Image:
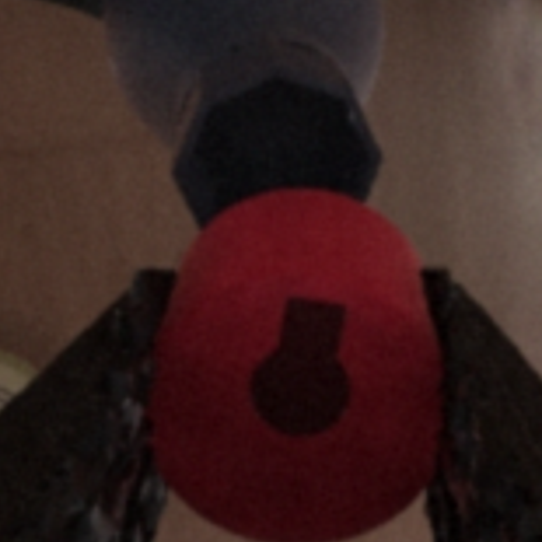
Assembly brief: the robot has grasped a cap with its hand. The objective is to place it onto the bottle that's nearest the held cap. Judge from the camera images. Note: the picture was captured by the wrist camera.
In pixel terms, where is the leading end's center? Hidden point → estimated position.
(301, 306)

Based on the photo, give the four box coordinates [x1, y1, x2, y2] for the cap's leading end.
[173, 186, 430, 418]

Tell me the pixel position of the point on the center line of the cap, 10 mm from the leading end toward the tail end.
(298, 359)

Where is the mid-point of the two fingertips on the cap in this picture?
(300, 314)

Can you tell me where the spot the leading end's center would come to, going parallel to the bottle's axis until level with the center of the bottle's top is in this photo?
(297, 285)

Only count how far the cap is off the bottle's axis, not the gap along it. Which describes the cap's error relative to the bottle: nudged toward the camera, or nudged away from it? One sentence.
It's nudged away from the camera.

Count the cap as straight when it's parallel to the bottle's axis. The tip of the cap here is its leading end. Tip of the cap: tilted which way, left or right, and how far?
9° to the right

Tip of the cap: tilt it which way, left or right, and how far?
9° to the left

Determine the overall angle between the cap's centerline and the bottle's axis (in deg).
9°
